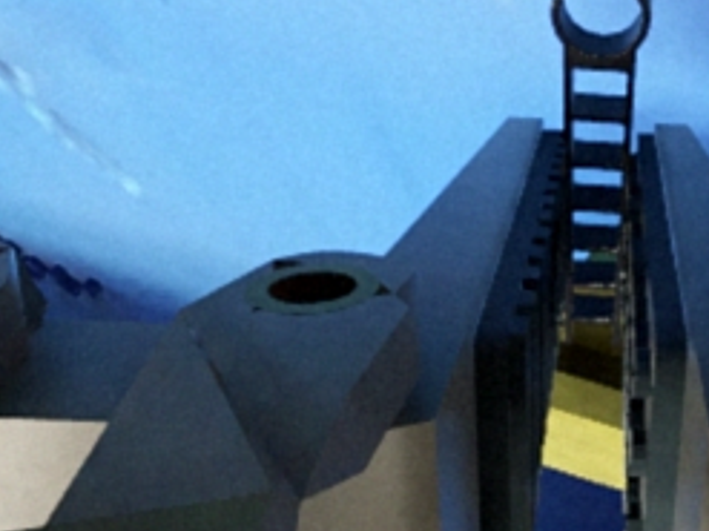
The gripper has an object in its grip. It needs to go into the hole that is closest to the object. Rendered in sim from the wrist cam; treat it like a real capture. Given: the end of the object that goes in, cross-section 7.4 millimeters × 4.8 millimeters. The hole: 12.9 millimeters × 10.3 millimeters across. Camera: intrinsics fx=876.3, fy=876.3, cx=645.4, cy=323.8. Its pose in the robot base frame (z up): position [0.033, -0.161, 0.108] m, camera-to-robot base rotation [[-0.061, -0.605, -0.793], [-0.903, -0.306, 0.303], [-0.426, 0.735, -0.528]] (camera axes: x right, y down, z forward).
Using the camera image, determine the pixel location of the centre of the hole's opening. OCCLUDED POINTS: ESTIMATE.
(590, 344)

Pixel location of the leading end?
(592, 332)

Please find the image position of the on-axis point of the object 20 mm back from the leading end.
(596, 215)

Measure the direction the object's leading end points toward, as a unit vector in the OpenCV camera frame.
[-0.06, 0.70, 0.71]

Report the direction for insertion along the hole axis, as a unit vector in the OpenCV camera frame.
[-0.06, 0.34, 0.94]

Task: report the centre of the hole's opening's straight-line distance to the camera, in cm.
12.1 cm

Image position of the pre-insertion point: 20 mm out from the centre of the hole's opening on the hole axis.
(591, 289)

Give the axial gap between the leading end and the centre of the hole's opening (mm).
3.6 mm

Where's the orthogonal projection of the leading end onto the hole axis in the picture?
(590, 335)

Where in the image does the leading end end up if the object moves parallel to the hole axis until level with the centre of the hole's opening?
(592, 341)

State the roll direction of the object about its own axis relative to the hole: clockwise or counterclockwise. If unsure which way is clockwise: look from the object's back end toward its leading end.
counterclockwise

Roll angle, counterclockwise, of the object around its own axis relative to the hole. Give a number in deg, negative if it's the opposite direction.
14

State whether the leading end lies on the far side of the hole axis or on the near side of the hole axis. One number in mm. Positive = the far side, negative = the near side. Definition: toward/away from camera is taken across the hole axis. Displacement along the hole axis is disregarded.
0.5

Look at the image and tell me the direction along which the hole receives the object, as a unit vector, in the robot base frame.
[-0.95, 0.24, -0.21]

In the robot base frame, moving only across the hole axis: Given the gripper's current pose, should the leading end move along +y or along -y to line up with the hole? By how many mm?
+y, 0.1 mm

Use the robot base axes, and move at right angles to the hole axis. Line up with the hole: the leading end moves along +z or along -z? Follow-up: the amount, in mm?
+z, 0.6 mm

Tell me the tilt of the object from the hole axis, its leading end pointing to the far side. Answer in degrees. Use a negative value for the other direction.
-24

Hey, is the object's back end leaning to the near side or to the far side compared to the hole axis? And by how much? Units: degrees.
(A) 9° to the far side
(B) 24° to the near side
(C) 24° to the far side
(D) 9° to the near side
C

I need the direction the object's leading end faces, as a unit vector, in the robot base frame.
[-0.98, 0.06, 0.16]
